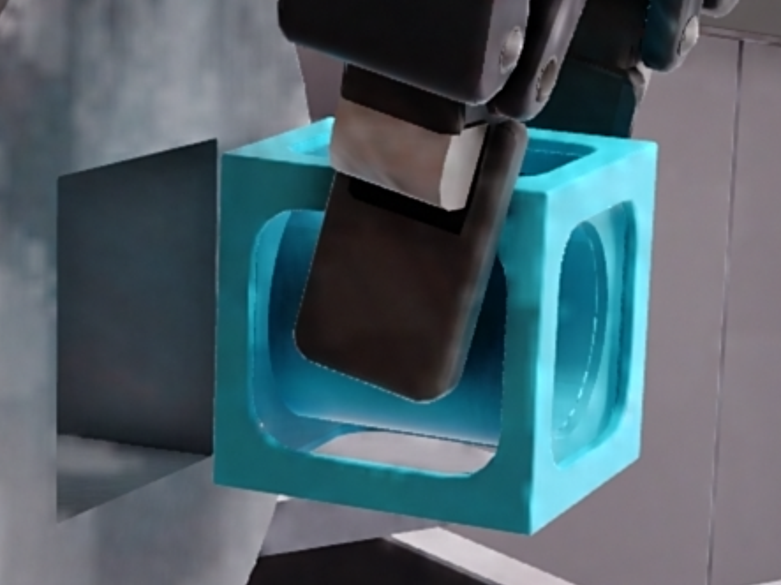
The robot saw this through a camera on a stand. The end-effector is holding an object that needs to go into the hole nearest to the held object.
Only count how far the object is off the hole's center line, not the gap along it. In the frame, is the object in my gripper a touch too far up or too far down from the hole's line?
up

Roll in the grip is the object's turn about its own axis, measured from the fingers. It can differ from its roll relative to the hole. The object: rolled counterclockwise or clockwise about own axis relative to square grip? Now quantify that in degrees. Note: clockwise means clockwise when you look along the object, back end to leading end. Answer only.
counterclockwise, 2°

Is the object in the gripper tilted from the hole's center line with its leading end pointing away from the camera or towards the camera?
towards

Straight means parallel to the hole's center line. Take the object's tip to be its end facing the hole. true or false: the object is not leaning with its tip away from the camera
true

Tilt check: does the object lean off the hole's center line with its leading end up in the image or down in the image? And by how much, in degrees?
up, 1°

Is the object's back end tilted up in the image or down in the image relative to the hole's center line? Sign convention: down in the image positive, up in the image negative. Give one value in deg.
1

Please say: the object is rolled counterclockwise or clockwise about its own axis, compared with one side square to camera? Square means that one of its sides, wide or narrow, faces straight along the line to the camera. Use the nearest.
counterclockwise

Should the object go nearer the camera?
Yes

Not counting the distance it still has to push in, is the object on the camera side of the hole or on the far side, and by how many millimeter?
On the far side, 8 mm.

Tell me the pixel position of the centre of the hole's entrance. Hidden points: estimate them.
(139, 324)

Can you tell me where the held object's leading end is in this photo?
(284, 291)

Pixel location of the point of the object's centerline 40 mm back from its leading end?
(562, 328)

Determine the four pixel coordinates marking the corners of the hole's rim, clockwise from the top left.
(57, 177), (217, 126), (213, 454), (56, 535)

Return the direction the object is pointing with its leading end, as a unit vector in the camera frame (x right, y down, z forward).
[-0.91, -0.13, 0.40]

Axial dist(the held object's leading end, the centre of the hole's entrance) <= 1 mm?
no
